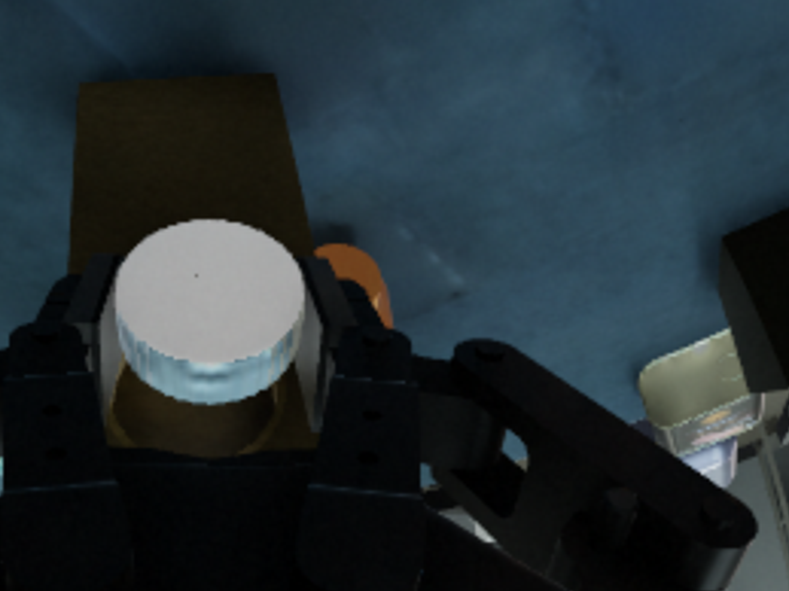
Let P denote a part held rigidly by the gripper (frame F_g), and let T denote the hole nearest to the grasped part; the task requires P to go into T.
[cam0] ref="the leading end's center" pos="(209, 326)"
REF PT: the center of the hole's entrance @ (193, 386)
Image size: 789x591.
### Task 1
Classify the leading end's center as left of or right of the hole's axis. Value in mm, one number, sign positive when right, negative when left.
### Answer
3.5

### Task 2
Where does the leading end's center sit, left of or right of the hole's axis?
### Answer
right

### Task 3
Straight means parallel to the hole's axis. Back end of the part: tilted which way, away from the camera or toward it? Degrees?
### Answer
Away from the camera, 7°

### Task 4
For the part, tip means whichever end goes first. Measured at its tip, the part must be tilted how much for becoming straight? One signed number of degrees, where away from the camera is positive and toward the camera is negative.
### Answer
+7°

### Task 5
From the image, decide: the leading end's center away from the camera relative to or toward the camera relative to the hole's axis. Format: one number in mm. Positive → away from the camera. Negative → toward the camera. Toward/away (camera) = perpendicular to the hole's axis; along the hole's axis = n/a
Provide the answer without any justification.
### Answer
4.2

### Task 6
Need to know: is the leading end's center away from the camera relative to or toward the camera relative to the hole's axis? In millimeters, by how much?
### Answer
away, 4.2 mm

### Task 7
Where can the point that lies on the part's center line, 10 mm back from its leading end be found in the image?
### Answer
(210, 297)

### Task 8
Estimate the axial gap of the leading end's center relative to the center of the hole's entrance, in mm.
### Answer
21.2 mm

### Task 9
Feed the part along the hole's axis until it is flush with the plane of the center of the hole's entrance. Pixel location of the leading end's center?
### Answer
(208, 370)

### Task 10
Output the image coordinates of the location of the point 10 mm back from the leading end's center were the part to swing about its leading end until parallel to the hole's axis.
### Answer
(209, 302)

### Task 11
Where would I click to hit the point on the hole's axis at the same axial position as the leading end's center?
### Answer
(192, 343)
